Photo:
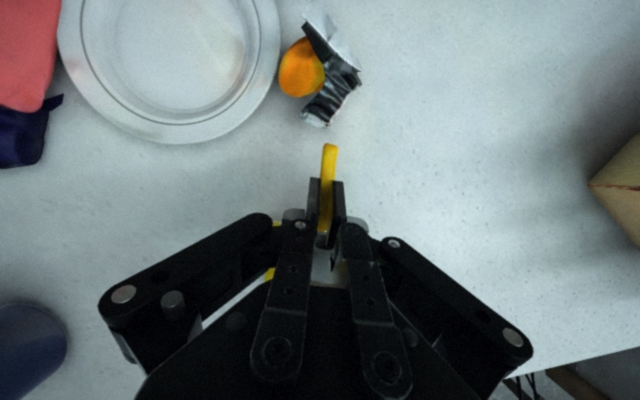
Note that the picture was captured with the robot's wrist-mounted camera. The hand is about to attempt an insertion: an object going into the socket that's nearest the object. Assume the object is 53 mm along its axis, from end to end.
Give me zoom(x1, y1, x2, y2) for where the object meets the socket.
zoom(280, 150, 410, 280)
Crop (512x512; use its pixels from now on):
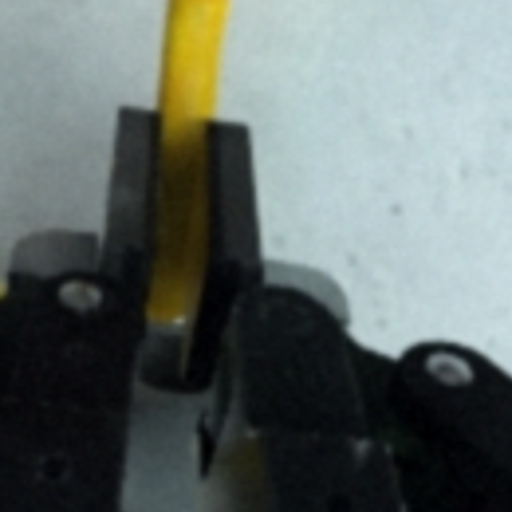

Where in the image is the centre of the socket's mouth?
x=171, y=361

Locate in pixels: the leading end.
x=151, y=313

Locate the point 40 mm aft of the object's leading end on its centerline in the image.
x=190, y=64

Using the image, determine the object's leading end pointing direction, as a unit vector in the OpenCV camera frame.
[-0.15, 0.97, 0.21]

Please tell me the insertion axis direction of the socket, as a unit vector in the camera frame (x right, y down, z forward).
[-0.18, 0.91, 0.37]

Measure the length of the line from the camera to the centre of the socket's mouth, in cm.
16.8 cm

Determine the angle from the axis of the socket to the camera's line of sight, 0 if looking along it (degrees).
59°

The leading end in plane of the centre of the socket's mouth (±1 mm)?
No

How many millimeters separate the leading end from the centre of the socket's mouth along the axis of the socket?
9.2 mm

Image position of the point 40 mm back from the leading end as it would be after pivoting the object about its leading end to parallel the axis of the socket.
x=202, y=73

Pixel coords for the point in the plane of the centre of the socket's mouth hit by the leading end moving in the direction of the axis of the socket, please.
x=141, y=362

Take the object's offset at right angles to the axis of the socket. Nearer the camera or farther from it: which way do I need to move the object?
Farther from it.

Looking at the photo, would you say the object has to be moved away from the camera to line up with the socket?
Yes

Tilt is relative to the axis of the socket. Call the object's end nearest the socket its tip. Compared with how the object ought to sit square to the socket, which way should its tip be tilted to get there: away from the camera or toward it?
Away from the camera

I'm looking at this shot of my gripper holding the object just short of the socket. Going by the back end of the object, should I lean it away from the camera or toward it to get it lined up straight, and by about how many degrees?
Toward the camera, 9°

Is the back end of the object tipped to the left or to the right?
left

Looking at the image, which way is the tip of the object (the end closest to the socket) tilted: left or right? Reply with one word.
right
